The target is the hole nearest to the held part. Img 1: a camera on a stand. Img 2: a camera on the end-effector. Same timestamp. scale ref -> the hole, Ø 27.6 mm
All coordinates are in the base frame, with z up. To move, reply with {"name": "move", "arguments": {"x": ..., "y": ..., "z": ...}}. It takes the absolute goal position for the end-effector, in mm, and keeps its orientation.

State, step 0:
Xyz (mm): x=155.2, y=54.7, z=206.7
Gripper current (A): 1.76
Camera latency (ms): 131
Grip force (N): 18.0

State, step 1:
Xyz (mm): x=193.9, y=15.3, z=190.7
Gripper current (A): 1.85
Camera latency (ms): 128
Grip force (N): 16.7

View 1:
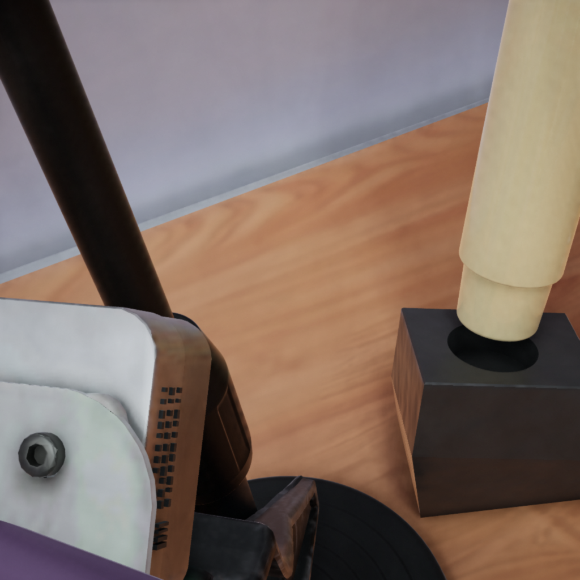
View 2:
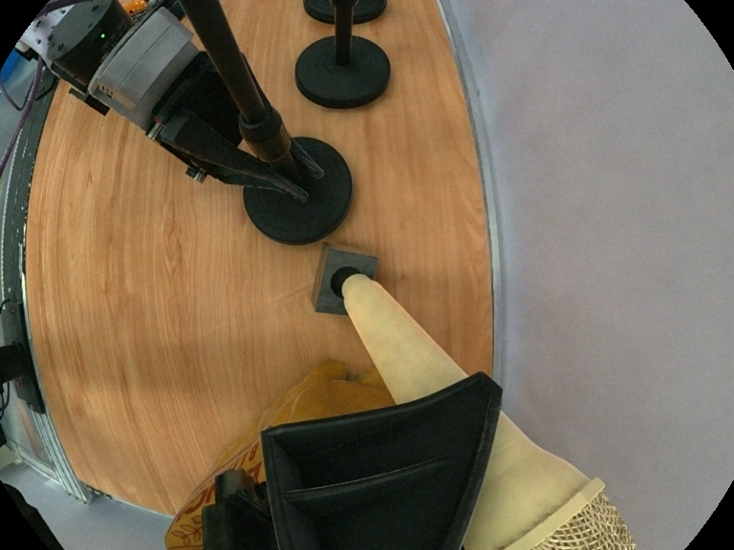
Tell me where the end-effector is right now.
x=193.9, y=15.3, z=190.7
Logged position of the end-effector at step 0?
x=155.2, y=54.7, z=206.7
